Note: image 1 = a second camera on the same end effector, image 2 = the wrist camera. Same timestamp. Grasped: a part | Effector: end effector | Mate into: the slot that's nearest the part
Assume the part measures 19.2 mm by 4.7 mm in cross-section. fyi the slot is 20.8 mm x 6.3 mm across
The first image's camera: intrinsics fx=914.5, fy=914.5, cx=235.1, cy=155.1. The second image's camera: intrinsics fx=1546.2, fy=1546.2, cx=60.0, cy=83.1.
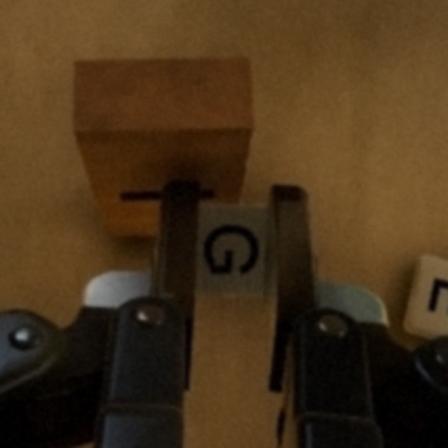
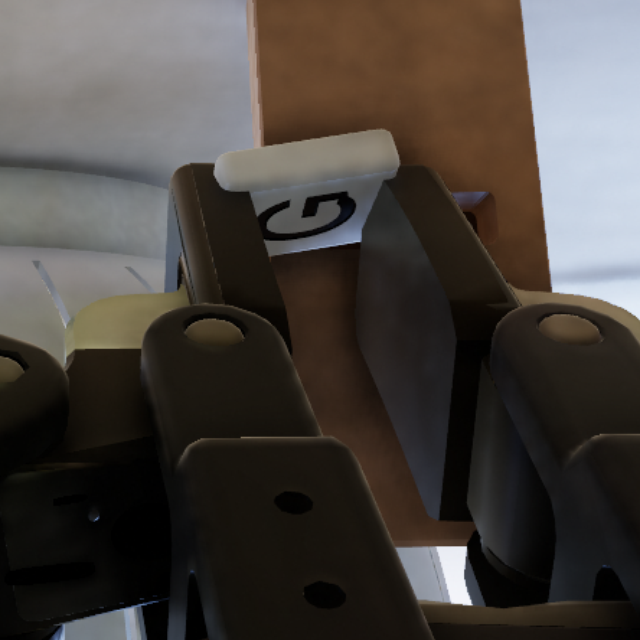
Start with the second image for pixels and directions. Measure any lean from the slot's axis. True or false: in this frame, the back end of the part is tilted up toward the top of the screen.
True

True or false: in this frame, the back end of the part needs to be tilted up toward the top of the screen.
False

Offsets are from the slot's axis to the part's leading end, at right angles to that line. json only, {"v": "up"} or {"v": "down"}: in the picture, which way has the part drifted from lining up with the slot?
{"v": "down"}

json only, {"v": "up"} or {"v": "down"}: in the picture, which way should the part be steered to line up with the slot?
{"v": "up"}

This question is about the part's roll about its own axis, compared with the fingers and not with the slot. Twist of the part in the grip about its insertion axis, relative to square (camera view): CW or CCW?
CCW

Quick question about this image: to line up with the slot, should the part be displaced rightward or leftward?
It should be displaced rightward.

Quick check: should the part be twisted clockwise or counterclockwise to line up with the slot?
clockwise

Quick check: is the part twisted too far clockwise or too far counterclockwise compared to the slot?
counterclockwise

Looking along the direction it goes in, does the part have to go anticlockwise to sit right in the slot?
No

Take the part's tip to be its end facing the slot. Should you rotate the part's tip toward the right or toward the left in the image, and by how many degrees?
Toward the right, 3°
